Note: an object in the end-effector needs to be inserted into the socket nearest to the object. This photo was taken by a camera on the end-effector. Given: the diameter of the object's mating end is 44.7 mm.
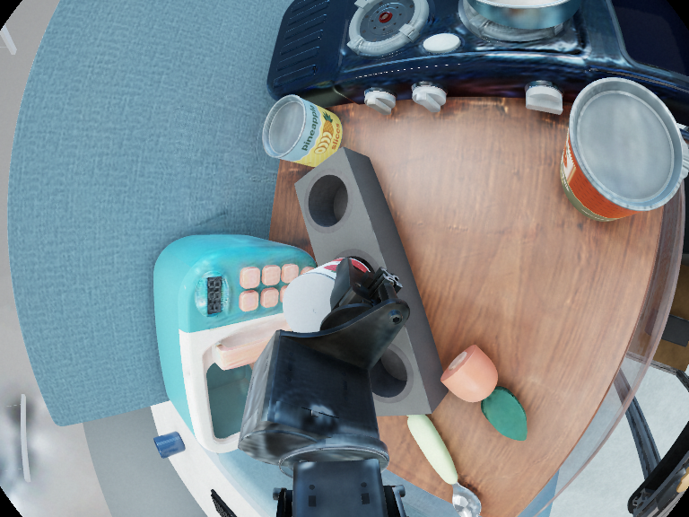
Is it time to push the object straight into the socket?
Not yet. Swing the object's rear end 10° up in the image and 18° away from the camera, pivoting on its leading end. Move the object 2.0 mm away from the camera. Then guide it straight in.
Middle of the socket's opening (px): (353, 284)
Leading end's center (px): (347, 285)
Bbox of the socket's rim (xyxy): [332, 256, 377, 312]
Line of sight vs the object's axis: 23°
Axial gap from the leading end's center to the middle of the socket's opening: 11.0 mm
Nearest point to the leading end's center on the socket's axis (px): (345, 286)
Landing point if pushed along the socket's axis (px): (355, 283)
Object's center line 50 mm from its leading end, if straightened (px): (299, 295)
